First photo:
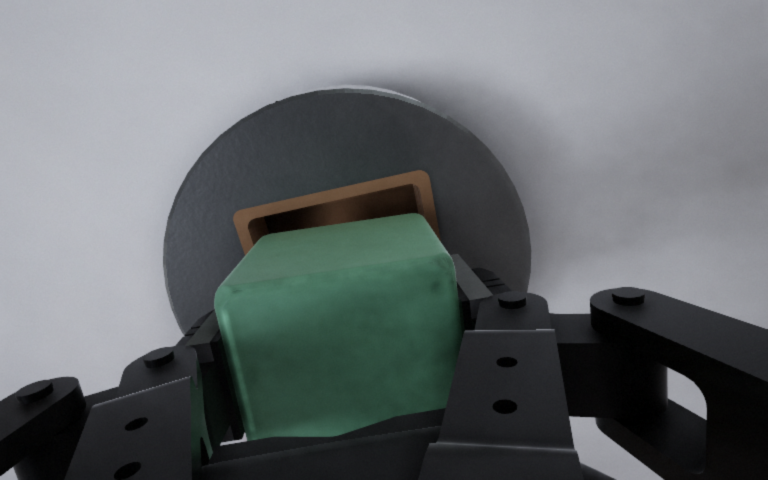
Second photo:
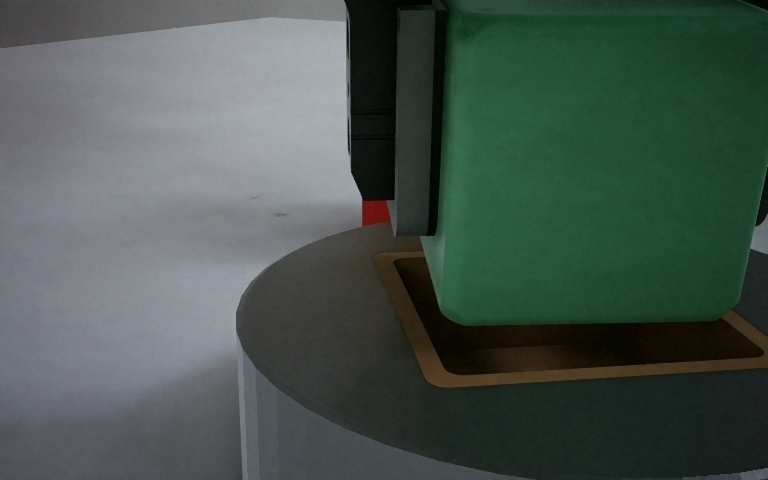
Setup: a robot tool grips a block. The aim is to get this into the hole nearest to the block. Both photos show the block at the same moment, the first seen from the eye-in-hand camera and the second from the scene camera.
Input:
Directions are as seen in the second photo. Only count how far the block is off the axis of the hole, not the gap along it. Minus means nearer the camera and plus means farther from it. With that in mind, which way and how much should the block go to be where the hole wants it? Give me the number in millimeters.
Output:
-3.2 mm
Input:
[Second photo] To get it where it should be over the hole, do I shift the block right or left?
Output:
right
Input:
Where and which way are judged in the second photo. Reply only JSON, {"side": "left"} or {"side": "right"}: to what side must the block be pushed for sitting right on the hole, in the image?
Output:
{"side": "right"}
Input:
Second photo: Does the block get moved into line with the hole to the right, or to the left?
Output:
right
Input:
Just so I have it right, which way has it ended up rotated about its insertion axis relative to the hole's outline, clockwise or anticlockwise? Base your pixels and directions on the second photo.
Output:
Clockwise
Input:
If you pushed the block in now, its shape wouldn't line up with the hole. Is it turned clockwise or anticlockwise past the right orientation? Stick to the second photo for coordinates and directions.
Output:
It's turned clockwise past it.
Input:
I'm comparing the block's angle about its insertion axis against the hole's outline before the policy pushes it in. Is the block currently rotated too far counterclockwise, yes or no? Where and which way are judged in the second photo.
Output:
No.
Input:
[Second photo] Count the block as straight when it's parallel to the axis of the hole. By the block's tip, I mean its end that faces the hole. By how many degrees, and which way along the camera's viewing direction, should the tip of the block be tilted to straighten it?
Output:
6° toward the camera
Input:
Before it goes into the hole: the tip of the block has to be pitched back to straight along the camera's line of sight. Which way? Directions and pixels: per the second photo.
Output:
Toward the lens
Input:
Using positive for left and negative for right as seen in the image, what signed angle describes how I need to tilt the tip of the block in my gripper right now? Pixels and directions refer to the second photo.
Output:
-2°
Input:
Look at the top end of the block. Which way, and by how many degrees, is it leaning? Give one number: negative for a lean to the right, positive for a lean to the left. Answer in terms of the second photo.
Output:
-2°
